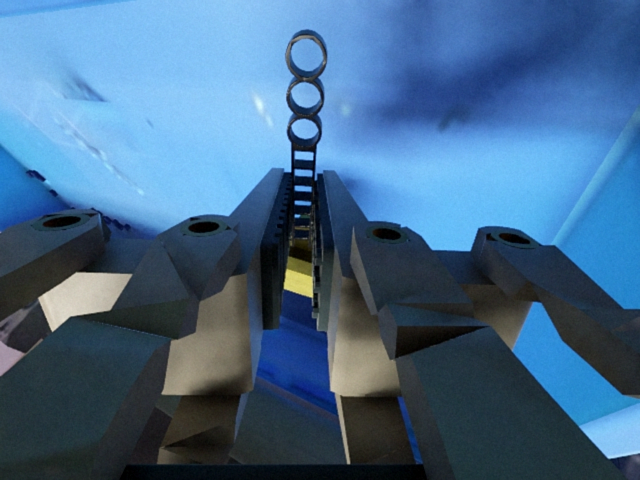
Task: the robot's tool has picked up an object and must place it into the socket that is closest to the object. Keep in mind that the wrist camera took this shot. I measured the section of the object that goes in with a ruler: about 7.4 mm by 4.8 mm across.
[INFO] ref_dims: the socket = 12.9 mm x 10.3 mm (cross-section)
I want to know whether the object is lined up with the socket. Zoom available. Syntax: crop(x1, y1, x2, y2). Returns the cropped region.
crop(230, 180, 350, 300)
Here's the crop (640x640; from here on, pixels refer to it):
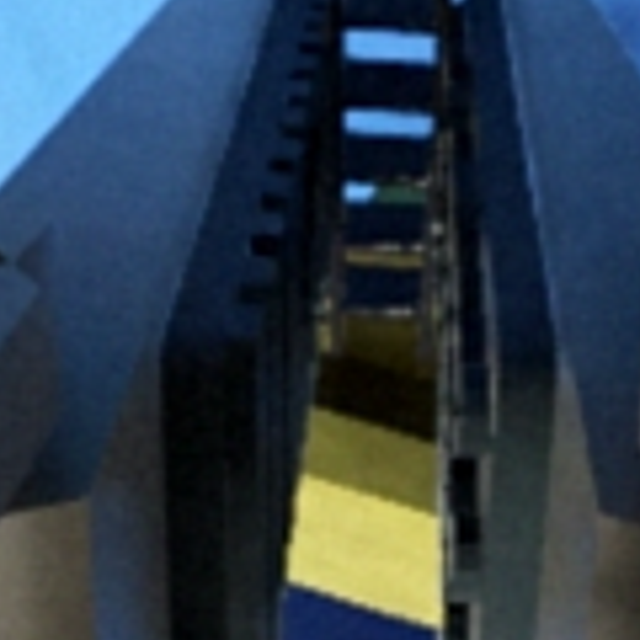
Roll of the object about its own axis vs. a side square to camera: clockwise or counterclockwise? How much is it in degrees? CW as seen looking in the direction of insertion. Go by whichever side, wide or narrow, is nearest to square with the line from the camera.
3° clockwise
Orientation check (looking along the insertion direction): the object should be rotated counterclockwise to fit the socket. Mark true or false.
False
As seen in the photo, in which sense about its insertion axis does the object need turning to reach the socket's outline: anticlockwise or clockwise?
clockwise
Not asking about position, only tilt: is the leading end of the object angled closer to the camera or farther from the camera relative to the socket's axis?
closer
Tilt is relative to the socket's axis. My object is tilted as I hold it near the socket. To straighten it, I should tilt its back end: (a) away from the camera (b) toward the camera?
b
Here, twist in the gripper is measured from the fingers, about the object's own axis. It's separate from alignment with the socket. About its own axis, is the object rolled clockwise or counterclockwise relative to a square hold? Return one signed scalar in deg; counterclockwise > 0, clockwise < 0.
-2
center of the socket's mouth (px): (376, 357)
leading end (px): (381, 335)
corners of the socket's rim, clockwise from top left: (316, 271), (479, 321), (438, 446), (271, 394)
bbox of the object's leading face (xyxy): [327, 308, 433, 362]
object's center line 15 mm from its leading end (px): (385, 177)
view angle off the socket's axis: 19°
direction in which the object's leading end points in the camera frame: [-0.06, 0.70, 0.71]
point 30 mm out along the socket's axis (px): (379, 188)
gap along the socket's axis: 3.6 mm
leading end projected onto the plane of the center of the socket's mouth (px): (380, 351)
